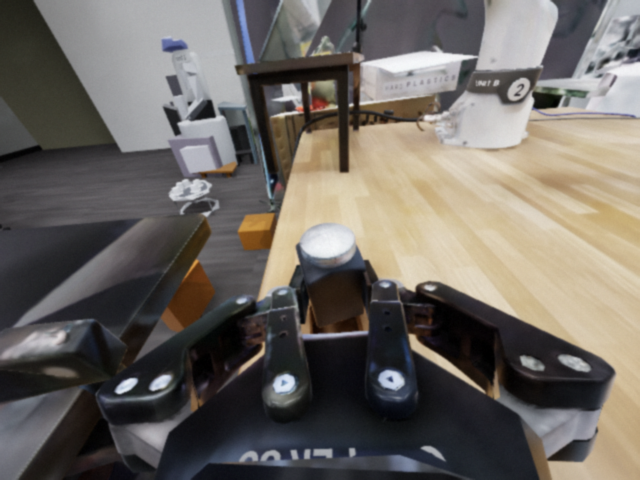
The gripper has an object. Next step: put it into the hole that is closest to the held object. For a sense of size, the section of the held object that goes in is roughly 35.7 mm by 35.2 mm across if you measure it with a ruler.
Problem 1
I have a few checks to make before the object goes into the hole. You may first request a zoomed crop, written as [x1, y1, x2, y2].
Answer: [200, 140, 450, 390]
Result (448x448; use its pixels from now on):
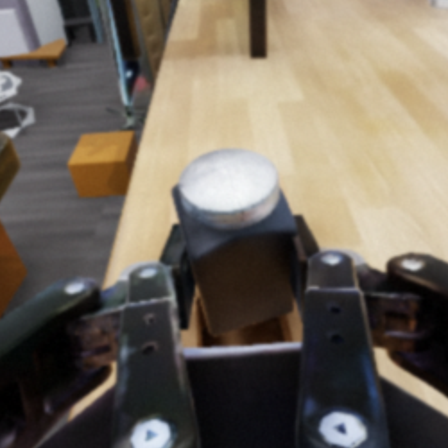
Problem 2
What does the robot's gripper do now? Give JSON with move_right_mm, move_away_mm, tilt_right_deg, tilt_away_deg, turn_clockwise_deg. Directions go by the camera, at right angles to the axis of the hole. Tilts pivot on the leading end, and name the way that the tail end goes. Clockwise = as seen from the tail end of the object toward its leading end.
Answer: {"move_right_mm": -0.3, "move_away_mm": -17.9, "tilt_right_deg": 0, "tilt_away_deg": 8, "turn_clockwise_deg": 11}
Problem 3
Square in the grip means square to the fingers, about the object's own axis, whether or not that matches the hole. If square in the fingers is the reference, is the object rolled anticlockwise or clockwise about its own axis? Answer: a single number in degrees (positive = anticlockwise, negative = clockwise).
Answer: 15
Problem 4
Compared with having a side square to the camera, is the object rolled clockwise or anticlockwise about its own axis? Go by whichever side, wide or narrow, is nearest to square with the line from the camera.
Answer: Anticlockwise
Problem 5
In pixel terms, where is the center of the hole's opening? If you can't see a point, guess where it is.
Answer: (242, 330)
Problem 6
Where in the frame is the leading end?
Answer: (240, 287)
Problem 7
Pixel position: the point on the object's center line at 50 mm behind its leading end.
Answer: (233, 209)
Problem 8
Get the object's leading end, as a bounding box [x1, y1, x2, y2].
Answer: [190, 244, 296, 339]
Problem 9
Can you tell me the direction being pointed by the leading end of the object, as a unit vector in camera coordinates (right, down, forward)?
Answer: [0.09, 0.71, 0.70]
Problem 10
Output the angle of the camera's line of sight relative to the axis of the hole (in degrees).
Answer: 33 deg
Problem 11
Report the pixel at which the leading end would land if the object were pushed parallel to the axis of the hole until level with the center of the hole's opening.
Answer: (240, 292)
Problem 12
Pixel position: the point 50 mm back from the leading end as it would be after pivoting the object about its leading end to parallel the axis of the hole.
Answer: (233, 196)
